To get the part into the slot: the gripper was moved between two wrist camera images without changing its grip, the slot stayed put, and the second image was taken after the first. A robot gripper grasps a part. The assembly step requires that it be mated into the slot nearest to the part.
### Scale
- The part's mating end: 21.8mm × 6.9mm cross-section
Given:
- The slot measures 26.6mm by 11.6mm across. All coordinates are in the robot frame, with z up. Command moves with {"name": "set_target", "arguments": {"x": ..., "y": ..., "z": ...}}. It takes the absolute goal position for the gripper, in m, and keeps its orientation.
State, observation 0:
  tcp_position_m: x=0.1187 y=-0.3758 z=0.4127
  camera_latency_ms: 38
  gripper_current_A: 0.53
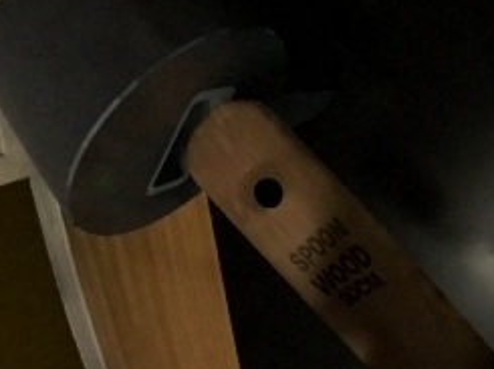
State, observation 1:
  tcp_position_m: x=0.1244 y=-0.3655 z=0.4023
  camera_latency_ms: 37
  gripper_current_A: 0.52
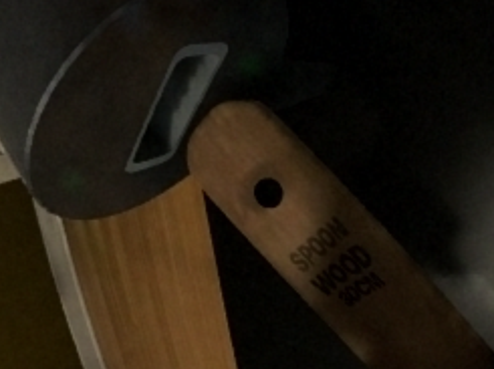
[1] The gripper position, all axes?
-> x=0.1244 y=-0.3655 z=0.4023

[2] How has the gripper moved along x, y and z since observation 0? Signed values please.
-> x=0.0057 y=0.0103 z=-0.0104
